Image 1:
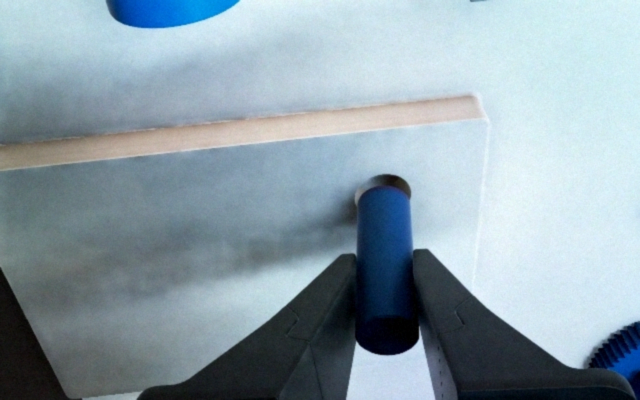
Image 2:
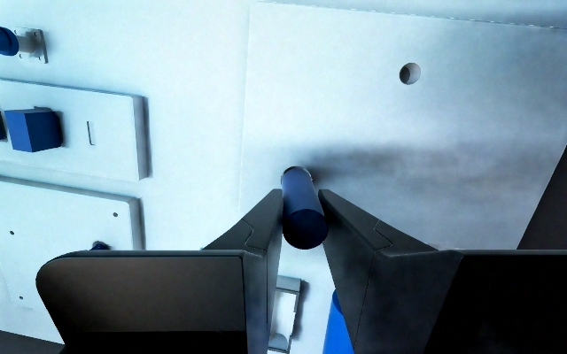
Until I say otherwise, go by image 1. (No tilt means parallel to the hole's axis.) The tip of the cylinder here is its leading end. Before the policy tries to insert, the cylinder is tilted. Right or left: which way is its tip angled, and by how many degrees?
Right, 8.1 degrees
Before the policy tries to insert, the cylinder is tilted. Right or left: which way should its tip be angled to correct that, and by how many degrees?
Left, 8.1 degrees
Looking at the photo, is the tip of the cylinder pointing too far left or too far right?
It's pointing too far right.
